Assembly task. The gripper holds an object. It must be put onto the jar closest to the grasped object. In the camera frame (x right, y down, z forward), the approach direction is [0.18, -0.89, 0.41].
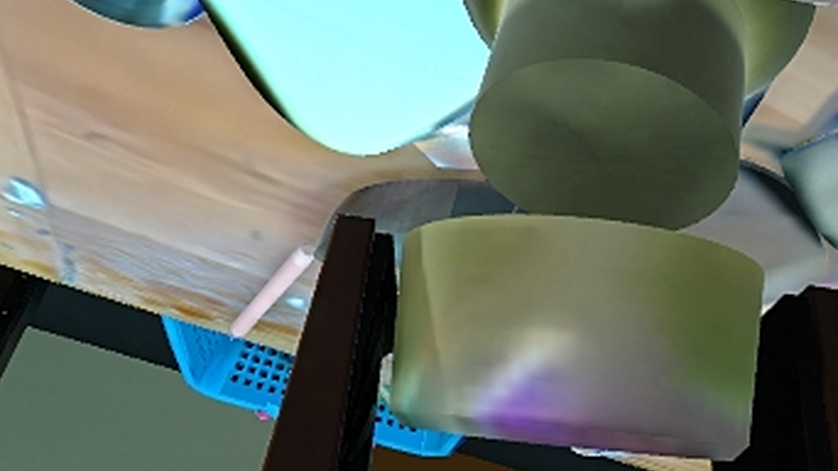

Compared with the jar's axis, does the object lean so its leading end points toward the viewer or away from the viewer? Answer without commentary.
toward

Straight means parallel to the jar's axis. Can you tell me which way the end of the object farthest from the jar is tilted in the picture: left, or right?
Right

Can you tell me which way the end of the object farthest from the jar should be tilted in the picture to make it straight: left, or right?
Left
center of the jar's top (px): (601, 162)
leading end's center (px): (580, 268)
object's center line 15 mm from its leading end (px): (569, 381)
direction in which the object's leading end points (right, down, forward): [0.10, -0.99, 0.10]
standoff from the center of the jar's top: 17.7 mm
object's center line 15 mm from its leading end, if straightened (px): (561, 371)
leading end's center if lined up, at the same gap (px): (582, 268)
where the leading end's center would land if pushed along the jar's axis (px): (600, 161)
